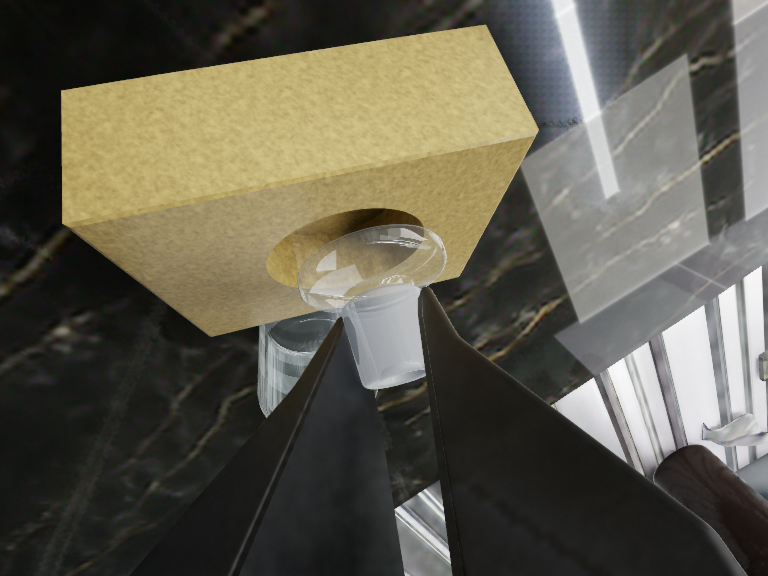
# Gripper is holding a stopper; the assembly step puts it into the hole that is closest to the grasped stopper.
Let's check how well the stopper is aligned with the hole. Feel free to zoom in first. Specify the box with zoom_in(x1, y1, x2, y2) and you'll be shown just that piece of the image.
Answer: zoom_in(210, 130, 580, 500)
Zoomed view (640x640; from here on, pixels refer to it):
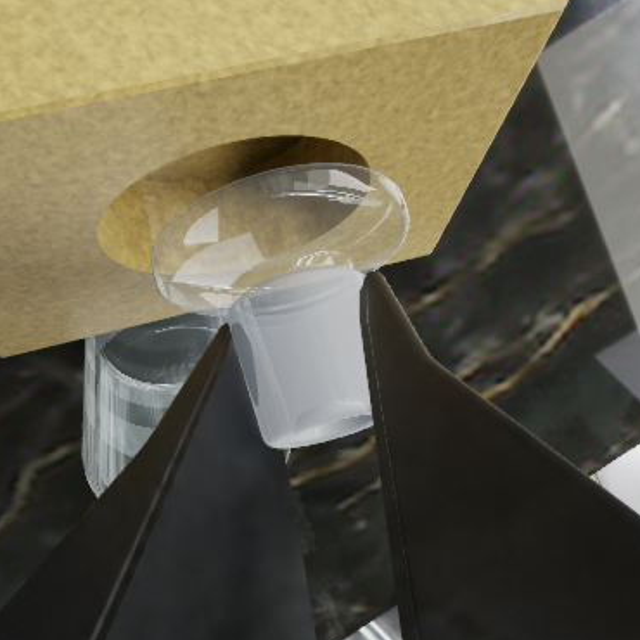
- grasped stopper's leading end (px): [277, 229]
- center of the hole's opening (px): [238, 215]
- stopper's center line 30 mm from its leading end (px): [332, 425]
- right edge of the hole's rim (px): [371, 178]
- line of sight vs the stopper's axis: 64.8 deg
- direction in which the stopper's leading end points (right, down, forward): [-0.26, -0.89, 0.36]
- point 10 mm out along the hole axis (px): [255, 277]
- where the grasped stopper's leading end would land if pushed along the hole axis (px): [273, 217]
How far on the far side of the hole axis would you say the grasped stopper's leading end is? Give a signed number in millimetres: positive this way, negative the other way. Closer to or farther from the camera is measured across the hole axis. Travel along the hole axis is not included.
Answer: 3.8
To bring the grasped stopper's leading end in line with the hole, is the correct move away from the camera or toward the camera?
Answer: toward
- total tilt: 1.5 deg
